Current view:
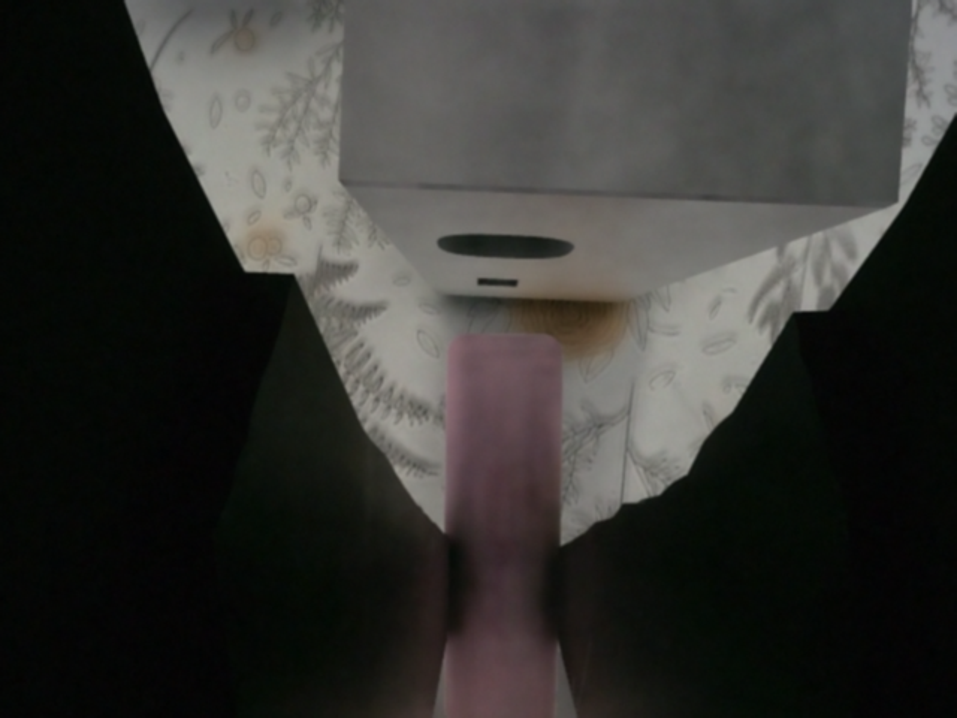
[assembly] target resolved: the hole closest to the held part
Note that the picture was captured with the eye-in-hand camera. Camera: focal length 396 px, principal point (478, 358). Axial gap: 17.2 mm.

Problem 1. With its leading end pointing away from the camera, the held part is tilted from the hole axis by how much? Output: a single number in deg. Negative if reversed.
-4

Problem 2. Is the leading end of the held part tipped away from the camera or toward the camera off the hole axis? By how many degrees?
toward, 4°

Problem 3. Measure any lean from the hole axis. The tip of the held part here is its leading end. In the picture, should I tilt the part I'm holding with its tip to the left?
No

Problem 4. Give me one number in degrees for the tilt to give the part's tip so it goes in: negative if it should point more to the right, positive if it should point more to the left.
-2°
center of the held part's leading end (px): (504, 333)
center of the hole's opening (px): (504, 247)
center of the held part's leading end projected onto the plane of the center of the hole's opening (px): (508, 245)
